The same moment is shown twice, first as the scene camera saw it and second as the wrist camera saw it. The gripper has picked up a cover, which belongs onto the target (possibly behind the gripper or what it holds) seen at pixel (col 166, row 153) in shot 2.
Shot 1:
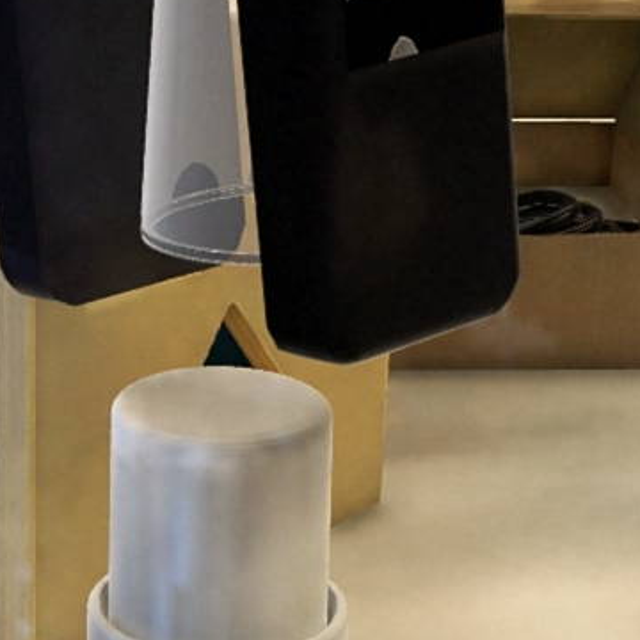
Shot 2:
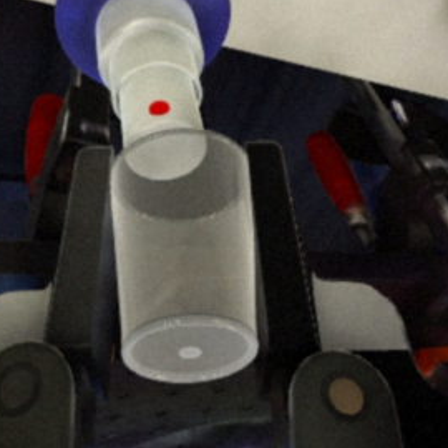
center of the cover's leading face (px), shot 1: (304, 225)
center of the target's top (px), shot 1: (222, 402)
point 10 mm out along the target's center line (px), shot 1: (225, 282)
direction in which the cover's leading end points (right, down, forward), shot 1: [0.04, 0.95, 0.31]
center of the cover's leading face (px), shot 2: (181, 178)
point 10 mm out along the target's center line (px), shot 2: (172, 190)
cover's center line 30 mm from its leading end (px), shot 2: (189, 344)
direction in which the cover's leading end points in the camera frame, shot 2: [-0.05, -0.66, 0.75]
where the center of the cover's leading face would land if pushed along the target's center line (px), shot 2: (172, 128)
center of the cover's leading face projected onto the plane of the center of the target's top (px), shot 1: (298, 386)
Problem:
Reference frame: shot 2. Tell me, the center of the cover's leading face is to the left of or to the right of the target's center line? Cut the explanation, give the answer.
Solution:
right
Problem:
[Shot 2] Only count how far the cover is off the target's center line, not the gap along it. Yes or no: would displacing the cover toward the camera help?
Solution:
No
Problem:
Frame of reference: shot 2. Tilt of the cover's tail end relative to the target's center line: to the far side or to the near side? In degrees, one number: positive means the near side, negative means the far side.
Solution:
0
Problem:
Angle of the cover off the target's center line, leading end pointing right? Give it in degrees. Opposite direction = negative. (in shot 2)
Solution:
6
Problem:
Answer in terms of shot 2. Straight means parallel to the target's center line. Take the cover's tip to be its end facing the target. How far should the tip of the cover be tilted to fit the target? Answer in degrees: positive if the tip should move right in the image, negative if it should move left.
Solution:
-6°
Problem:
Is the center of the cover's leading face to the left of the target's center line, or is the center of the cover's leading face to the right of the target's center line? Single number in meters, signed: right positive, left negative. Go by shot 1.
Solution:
0.0060
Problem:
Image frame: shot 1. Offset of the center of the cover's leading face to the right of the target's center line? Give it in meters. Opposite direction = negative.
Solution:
0.0060
